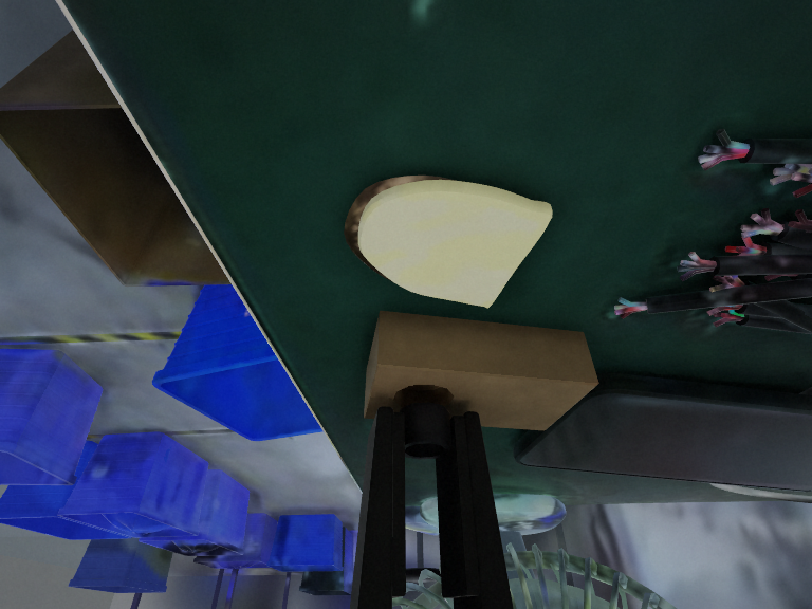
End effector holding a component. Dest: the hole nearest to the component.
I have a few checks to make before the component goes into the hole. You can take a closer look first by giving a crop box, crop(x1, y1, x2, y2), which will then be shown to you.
crop(360, 350, 490, 480)
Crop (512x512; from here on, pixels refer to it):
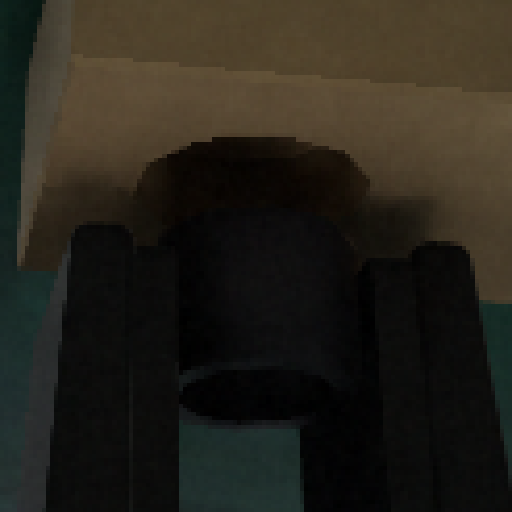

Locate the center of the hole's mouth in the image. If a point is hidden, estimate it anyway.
x=252, y=190

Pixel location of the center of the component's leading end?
x=251, y=248

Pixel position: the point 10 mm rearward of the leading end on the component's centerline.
x=257, y=385

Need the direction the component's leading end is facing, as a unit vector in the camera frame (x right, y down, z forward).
[-0.02, -0.79, 0.61]

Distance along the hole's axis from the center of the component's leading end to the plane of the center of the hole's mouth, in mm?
3 mm

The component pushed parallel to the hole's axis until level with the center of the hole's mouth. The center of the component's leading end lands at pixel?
x=250, y=213

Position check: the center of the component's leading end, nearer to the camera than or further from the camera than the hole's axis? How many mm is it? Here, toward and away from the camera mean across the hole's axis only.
4 mm further

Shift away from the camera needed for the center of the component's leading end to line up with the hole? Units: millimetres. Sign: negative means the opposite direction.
-4

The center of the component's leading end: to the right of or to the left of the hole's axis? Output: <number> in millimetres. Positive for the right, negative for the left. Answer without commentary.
0

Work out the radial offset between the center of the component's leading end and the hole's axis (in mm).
4
